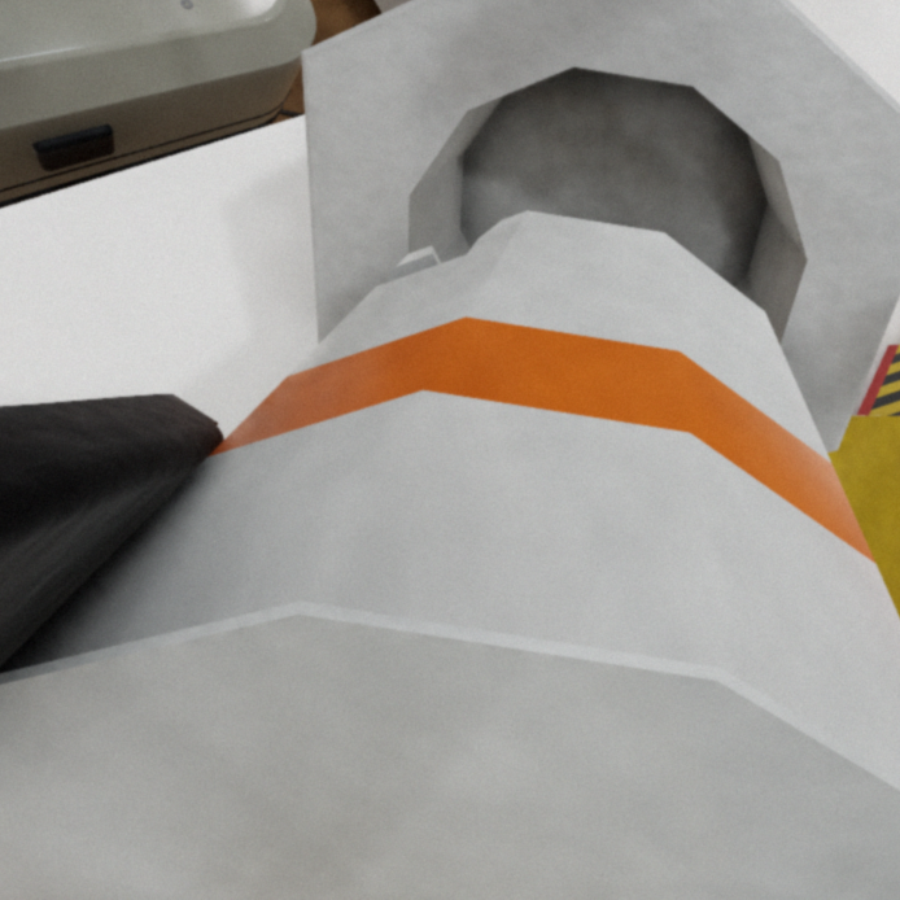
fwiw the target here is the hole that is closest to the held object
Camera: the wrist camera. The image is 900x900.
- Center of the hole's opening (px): [600, 275]
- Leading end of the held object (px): [564, 424]
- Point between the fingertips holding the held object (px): [477, 743]
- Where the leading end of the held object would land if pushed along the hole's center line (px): [578, 348]
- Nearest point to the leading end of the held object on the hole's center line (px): [590, 339]

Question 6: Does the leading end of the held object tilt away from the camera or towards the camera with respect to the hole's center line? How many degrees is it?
Away, 1°

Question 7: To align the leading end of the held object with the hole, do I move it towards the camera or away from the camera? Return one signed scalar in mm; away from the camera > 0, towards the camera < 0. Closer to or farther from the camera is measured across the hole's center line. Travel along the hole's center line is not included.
-15

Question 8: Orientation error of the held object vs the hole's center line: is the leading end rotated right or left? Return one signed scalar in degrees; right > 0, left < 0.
0

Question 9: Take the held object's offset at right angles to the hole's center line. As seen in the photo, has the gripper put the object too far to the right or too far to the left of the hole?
It has put it too far to the left.

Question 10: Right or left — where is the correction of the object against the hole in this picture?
Right
